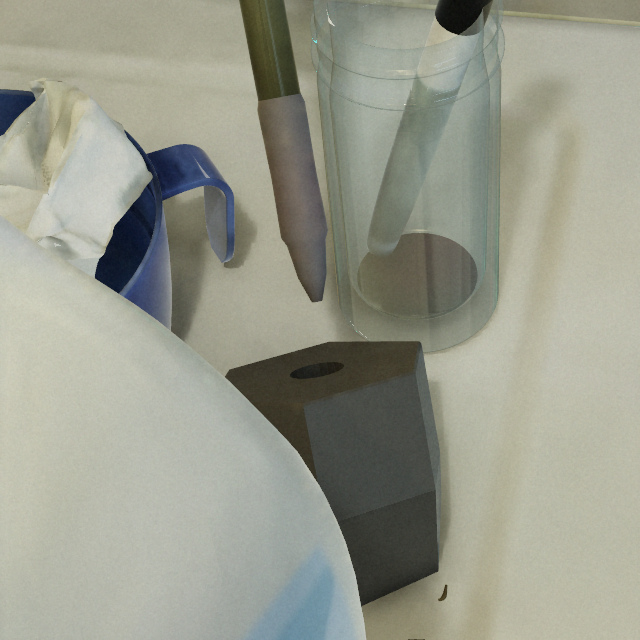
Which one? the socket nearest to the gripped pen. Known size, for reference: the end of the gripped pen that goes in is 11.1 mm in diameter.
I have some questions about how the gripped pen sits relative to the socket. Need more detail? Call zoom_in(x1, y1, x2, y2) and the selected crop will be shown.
zoom_in(160, 160, 440, 440)
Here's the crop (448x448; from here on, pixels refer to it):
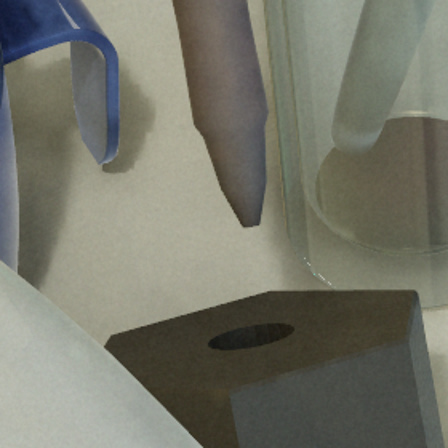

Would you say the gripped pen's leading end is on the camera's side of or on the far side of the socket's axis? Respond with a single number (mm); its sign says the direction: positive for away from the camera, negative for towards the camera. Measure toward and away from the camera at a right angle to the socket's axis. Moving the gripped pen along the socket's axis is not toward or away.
6.8

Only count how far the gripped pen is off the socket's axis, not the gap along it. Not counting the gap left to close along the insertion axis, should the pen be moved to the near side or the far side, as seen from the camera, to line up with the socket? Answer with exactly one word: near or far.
near

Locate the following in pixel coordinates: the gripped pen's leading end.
(251, 225)

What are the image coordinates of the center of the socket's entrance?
(251, 336)

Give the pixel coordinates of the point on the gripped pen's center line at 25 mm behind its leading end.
(219, 57)

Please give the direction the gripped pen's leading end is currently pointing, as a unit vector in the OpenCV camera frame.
[0.18, 0.97, 0.15]

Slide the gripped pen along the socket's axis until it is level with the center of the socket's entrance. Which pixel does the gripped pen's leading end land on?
(269, 321)
